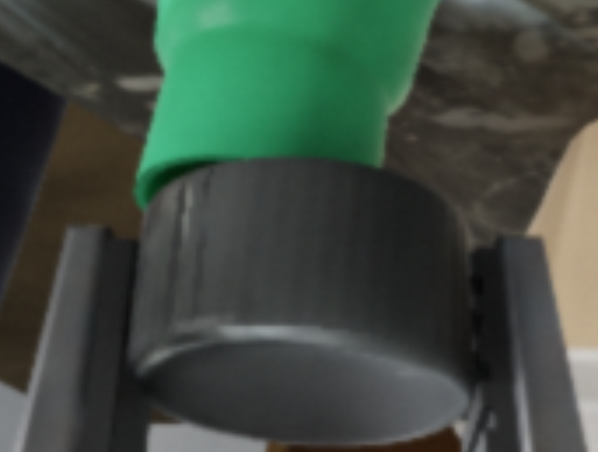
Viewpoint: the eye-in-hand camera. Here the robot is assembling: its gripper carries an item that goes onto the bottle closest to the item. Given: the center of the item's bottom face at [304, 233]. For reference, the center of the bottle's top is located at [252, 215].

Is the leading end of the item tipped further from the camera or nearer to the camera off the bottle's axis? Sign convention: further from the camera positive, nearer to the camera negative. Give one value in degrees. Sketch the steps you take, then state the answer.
If it were straight, the item would be seen about 66° from end-on
It's seen about 66° from end-on
Its tail end leans 66 - 66 = 0°
So: 0

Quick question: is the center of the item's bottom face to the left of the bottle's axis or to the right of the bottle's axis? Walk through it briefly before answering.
Leading end at [304, 233], bottle at [252, 215]
Gap along the axis ≈ 2.8 mm
Pushed straight on, it lands at [308, 210]
Its miss has a component of 54.1 px to the right
Scale that way ≈ 8.85 px/mm
Offset = 54.1 / 8.85 = 6.1 mm
So: Right

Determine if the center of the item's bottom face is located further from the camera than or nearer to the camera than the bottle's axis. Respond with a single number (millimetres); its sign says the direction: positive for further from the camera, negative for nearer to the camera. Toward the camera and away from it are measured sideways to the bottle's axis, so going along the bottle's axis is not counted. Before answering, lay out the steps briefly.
Leading end at [304, 233], bottle at [252, 215]
Gap along the axis ≈ 2.8 mm
Pushed straight on, it lands at [308, 210]
Its miss has a component of 16.4 px nearer to the camera
Scale that way ≈ 3.75 px/mm
Offset = 16.4 / 3.75 = 4.4 mm
So: -4.4

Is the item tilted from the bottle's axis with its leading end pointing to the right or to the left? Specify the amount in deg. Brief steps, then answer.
Leading end at [304, 233]
10 mm back along its center line: [301, 324]
If it were straight, that would be at [290, 323]
The difference has a component of 10.7 px to the right
At about 9.67 px/mm, that's 10.7 / 9.67 = 1.1 mm
Its tail end leans asin(1.1 / 10) = 6° that way, so its leading end points to the left
So: Left, 6°
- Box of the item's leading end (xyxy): [145, 154, 469, 295]
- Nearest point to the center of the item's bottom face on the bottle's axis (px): [248, 238]
